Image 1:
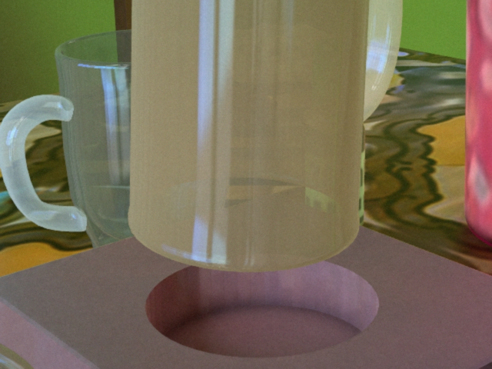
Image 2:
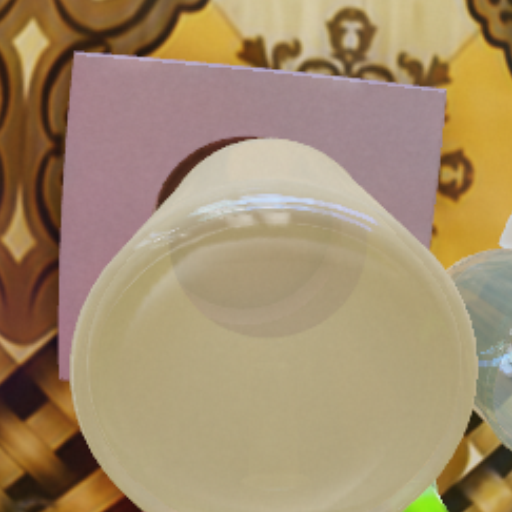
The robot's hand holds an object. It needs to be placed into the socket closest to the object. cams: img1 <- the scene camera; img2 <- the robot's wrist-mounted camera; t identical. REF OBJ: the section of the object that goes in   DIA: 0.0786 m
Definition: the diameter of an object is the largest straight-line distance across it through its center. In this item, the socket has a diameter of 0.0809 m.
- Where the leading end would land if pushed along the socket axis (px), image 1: (245, 295)
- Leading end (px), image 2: (268, 244)

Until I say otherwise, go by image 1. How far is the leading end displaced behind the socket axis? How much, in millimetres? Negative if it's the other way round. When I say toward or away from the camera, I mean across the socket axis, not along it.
4

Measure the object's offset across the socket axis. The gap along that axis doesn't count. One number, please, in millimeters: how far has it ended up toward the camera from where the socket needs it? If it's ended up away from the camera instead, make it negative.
-4 mm

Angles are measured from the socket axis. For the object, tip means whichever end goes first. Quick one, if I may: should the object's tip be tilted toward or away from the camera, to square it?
Toward

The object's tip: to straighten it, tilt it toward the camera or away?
Toward, by 3°.
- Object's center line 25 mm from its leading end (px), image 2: (269, 260)
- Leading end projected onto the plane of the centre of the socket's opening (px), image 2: (262, 229)
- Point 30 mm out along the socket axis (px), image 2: (250, 249)
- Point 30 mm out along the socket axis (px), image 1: (260, 220)
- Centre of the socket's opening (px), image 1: (261, 300)
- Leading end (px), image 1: (243, 219)
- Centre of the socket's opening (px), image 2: (246, 233)
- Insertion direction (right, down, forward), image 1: [0.02, 0.94, 0.33]
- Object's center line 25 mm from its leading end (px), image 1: (245, 151)

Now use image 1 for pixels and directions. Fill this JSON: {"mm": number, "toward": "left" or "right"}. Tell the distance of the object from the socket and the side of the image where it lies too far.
{"mm": 6, "toward": "left"}

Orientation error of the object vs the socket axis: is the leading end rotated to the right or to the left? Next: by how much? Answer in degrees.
3° left

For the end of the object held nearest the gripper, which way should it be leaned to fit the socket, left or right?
left
